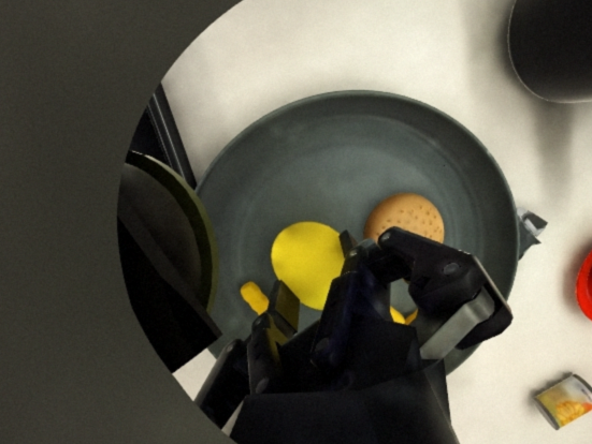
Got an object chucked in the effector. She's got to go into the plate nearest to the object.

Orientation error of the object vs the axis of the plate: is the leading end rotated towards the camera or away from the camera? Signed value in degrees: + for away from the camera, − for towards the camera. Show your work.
Leading end at (317, 266)
10 mm back along its center line: (318, 273)
If it were straight, that would be at (318, 273)
The difference has a component of 0.2 px towards the camera
At about 1.4 px/mm, that's 0.2 / 1.4 = 0.1 mm
Its rear end leans asin(0.1 / 10) = 1° that way, so its leading end points away from the camera
Answer: 1
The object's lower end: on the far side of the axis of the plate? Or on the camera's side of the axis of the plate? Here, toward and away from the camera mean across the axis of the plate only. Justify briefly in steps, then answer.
Leading end at (317, 266), plate at (356, 272)
Gap along the axis ≈ 7.9 mm
Pushed straight in, it lands at (317, 261)
Its miss has a component of 21.5 px towards the camera
Scale that way ≈ 1.27 px/mm
Offset = 21.5 / 1.27 = 16.9 mm
Answer: Camera's side
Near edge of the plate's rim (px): (311, 100)
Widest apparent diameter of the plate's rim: 338 px
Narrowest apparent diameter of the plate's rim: 308 px
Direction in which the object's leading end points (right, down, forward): [-0.06, -0.21, 0.97]
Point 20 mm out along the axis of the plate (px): (362, 286)
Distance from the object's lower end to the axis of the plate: 30.6 mm
